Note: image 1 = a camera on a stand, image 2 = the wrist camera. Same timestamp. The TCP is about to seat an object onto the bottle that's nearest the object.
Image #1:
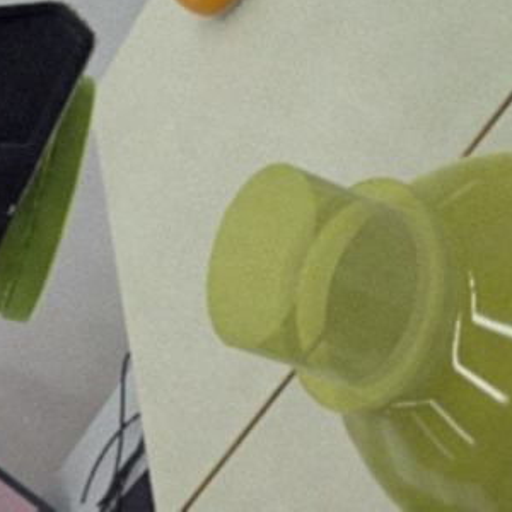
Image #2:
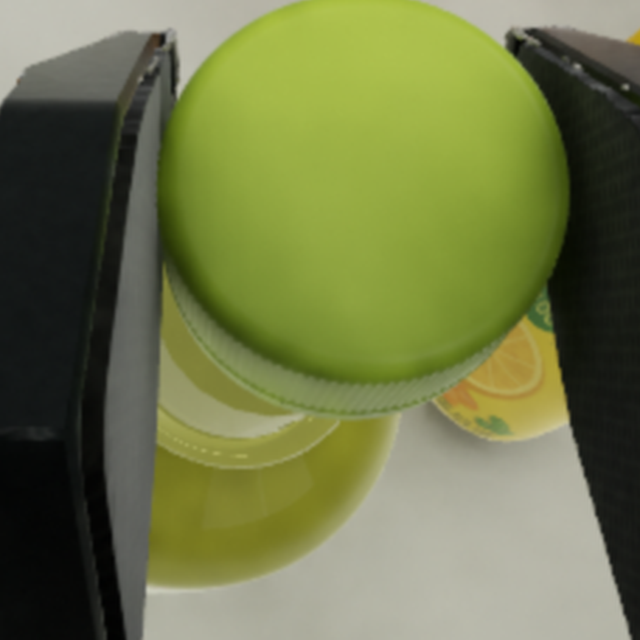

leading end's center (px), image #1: (61, 197)
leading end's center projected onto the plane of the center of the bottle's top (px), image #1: (252, 264)
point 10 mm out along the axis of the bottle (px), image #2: (298, 275)
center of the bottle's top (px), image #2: (272, 299)
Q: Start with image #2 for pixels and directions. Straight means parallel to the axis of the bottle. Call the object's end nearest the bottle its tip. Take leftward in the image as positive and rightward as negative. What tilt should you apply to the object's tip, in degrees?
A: 13°
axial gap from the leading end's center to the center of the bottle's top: 27.1 mm
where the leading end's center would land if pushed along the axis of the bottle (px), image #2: (266, 314)
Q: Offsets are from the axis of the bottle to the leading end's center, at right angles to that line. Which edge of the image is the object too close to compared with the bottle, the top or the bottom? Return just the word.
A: bottom
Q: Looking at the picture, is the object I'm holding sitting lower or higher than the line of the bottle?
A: lower
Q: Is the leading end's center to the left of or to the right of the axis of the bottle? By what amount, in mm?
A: 0.6 mm left
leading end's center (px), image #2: (347, 242)
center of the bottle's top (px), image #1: (256, 252)
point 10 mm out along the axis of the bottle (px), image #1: (190, 228)
